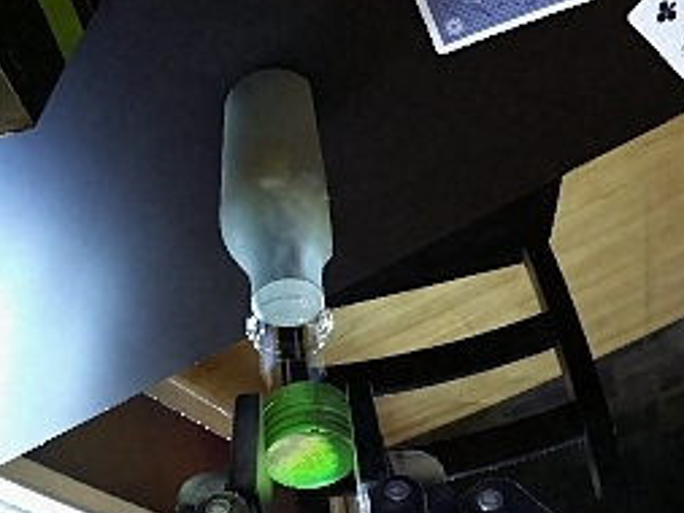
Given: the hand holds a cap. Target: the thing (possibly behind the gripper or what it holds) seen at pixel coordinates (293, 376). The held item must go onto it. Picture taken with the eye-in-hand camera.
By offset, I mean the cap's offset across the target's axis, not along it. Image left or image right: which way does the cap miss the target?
Image right
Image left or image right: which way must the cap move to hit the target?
Image left
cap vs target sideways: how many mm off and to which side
3 mm, right
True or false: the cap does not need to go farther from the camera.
False
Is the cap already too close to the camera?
Yes
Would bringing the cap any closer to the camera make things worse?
Yes
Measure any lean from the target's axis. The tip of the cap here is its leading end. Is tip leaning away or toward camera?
away
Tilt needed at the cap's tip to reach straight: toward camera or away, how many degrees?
Toward, 11°
